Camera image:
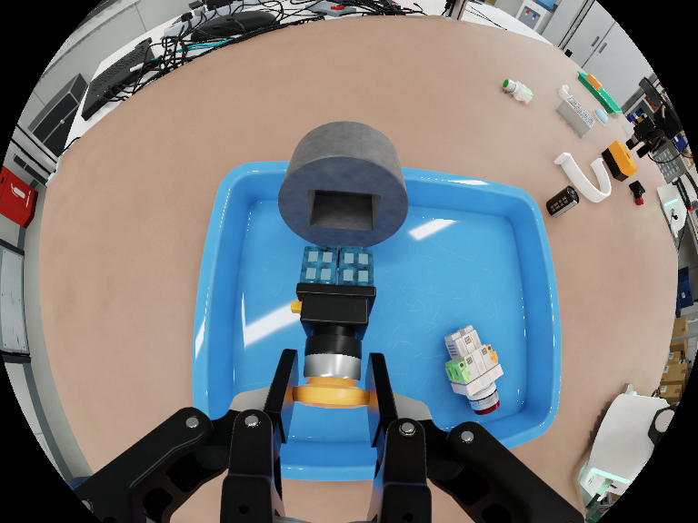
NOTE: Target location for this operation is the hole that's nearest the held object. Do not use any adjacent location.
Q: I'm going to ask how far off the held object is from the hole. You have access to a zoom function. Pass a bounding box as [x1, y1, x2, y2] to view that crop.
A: [210, 0, 600, 390]
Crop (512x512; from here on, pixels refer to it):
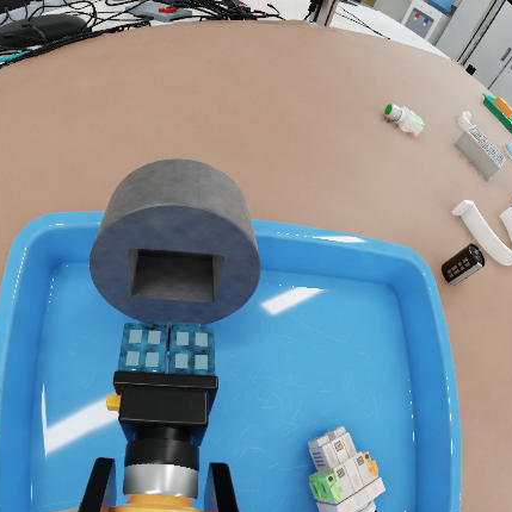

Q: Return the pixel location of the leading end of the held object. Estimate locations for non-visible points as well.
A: (169, 332)

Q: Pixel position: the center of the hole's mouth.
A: (174, 277)

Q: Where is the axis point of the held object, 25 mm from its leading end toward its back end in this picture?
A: (166, 386)

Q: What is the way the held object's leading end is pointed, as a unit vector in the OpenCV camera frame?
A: [0.03, -0.84, 0.55]

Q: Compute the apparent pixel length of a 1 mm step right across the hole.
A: 2.3

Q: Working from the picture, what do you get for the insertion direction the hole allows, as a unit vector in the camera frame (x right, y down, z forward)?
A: [0.03, -0.83, 0.56]

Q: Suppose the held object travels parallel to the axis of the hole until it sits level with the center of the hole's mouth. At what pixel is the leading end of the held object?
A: (172, 293)

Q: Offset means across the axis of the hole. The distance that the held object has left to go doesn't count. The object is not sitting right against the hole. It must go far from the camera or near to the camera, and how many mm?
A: Near to the camera, by 10.4 mm.

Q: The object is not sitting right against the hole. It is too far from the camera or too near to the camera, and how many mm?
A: Too far from the camera, by 10.4 mm.

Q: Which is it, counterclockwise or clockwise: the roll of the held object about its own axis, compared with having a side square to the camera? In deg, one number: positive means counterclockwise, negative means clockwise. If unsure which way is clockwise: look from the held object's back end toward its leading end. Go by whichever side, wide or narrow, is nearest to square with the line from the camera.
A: 2

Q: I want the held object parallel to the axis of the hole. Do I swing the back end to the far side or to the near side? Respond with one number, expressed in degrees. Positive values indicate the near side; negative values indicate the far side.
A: 1
